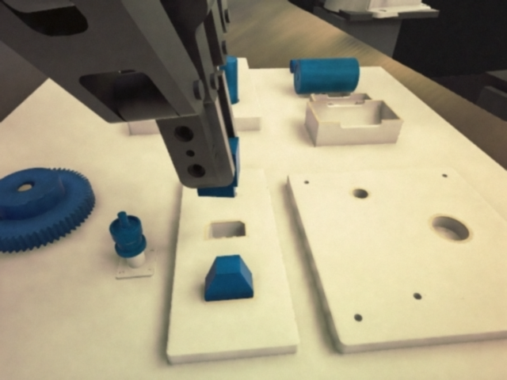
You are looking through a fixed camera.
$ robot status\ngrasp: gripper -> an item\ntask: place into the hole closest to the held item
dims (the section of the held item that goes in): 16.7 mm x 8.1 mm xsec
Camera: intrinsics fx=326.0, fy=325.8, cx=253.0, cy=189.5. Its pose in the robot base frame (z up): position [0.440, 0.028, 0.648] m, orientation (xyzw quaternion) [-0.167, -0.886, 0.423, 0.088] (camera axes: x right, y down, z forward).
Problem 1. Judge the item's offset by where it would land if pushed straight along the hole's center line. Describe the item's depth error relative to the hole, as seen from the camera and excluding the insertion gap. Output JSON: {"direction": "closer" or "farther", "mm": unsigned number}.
{"direction": "closer", "mm": 1.8}
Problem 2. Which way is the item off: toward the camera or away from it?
Toward the camera, 1.8 mm.
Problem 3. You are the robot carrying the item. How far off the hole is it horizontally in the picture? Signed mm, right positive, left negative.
-2.9 mm
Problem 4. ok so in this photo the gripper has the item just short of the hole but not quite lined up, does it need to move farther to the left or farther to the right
farther to the right
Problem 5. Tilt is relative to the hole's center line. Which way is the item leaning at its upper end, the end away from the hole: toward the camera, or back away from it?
Toward the camera
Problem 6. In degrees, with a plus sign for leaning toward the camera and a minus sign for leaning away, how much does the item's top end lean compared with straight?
+4°
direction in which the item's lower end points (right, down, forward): [0.01, 0.73, 0.68]
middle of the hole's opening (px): [225, 229]
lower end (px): [217, 191]
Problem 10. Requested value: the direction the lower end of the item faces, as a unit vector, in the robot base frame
[-0.05, -0.06, -1.00]
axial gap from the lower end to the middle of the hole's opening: 27.2 mm
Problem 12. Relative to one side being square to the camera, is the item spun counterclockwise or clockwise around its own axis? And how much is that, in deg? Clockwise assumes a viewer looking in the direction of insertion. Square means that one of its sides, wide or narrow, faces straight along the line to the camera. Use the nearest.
12° clockwise
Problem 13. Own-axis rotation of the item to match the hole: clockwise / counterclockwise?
counterclockwise
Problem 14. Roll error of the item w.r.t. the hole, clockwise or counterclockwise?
clockwise
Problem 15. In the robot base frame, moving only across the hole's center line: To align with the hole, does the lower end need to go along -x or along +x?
-x
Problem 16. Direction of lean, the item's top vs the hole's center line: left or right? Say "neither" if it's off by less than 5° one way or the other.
neither
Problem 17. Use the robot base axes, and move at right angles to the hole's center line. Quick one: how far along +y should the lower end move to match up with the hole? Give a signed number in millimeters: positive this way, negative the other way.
-1.0
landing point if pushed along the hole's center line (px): [220, 232]
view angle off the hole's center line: 44°
